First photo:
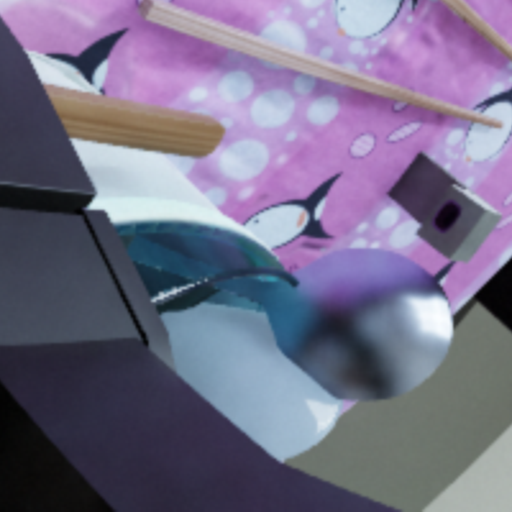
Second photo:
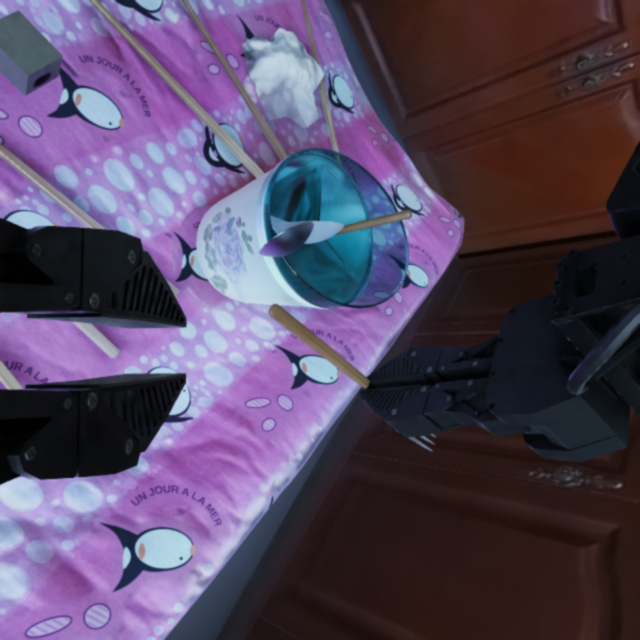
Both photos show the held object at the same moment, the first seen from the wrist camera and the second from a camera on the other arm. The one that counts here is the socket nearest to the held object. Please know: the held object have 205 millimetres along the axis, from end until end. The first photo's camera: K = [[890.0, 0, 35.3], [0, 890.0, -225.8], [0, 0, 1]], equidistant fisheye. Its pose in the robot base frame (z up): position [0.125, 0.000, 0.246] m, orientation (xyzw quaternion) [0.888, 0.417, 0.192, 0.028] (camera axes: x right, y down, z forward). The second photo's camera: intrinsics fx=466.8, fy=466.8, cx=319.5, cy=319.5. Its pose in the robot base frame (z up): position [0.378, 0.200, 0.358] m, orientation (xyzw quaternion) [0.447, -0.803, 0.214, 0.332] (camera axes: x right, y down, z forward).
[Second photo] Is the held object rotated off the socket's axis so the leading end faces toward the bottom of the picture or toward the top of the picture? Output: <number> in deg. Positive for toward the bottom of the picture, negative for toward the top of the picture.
5

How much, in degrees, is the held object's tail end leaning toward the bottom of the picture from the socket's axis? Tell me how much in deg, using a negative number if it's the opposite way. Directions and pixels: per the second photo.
-5

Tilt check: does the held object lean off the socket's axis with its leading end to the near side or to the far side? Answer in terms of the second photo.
near side

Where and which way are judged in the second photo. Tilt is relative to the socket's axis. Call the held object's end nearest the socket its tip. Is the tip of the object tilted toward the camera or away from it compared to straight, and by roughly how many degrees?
Toward the camera, 6°

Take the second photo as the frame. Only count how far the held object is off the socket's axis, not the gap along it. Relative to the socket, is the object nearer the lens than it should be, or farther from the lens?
Nearer

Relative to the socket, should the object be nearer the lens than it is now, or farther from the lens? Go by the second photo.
Farther
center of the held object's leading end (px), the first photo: (214, 138)
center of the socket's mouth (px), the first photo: (446, 216)
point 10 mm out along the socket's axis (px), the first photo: (440, 214)
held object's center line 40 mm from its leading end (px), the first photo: (94, 116)
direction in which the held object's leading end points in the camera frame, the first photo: [0.75, 0.39, 0.54]
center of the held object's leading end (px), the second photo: (271, 307)
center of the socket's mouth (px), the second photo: (42, 79)
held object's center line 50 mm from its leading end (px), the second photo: (318, 346)
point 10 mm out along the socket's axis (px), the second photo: (56, 93)
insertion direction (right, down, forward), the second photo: [-0.66, -0.68, -0.32]
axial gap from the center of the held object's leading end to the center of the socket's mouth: 198.0 mm
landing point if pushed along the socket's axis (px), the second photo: (41, 78)
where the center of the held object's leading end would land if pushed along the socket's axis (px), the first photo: (451, 216)

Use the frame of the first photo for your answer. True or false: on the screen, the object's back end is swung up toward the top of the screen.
False

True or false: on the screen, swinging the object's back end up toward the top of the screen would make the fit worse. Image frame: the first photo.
False
